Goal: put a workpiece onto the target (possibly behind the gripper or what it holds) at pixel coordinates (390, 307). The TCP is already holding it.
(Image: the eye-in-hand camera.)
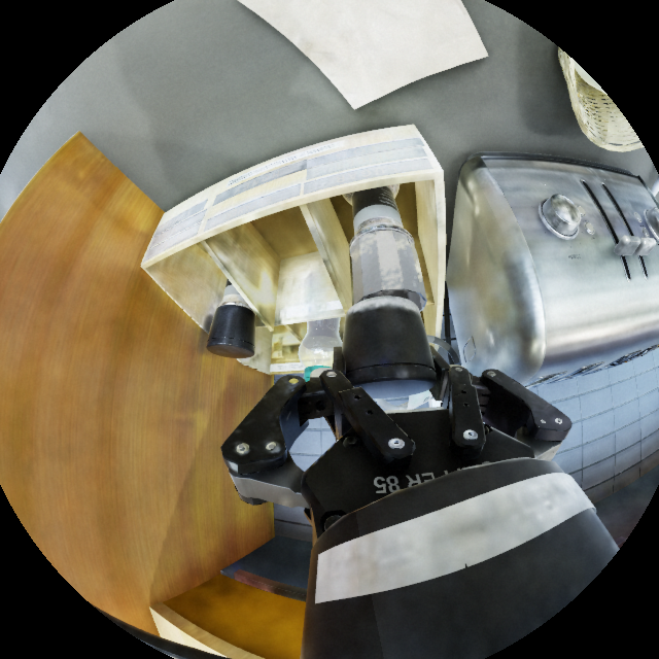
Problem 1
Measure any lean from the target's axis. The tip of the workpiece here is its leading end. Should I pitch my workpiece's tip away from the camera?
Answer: No.
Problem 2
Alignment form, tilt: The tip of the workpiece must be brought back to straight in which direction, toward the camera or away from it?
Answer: The tip must be brought back 3° toward the camera.
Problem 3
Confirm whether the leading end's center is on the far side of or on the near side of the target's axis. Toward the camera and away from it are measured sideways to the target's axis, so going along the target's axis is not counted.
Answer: far side
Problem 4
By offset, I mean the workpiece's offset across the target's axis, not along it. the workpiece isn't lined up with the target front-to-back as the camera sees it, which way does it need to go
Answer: forward, toward the camera
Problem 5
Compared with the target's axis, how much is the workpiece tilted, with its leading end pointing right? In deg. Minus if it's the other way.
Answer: 0
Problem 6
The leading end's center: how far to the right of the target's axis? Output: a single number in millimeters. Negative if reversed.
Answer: -6.1
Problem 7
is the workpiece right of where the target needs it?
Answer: no
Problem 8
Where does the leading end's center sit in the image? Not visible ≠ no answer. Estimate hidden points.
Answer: (382, 315)
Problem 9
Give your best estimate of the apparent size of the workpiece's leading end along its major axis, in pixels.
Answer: 74 px
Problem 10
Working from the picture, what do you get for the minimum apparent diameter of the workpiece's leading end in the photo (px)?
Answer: 35 px
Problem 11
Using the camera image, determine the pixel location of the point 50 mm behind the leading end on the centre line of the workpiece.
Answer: (387, 388)
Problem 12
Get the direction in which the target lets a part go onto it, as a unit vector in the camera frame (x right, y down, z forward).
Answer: [0.00, -0.93, 0.37]
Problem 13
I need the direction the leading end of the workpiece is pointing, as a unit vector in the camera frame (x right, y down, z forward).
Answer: [0.02, -0.91, 0.42]
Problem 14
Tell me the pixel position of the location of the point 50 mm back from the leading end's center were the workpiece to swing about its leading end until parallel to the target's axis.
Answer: (388, 389)
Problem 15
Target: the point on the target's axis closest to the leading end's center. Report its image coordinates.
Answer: (391, 312)
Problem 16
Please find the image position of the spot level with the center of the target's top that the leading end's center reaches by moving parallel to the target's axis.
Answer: (382, 310)
